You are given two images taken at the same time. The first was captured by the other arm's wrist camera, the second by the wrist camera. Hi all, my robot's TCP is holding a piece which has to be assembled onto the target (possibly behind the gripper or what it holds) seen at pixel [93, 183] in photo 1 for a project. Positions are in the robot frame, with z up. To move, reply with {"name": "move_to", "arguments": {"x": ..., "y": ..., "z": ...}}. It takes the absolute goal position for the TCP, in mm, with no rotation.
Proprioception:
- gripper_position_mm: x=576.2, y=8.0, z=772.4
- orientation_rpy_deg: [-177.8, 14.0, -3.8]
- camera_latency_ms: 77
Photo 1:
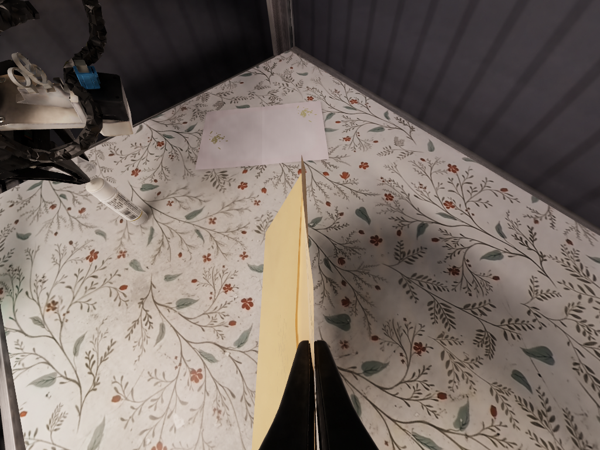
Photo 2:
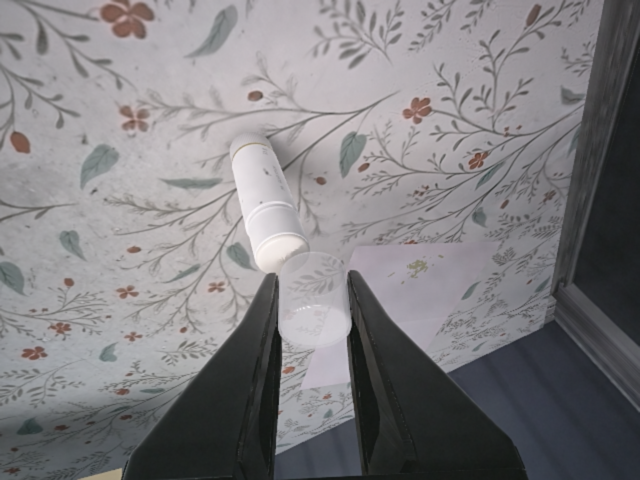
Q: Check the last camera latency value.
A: 77 ms

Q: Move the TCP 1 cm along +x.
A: {"name": "move_to", "arguments": {"x": 586.2, "y": 8.0, "z": 772.4}}
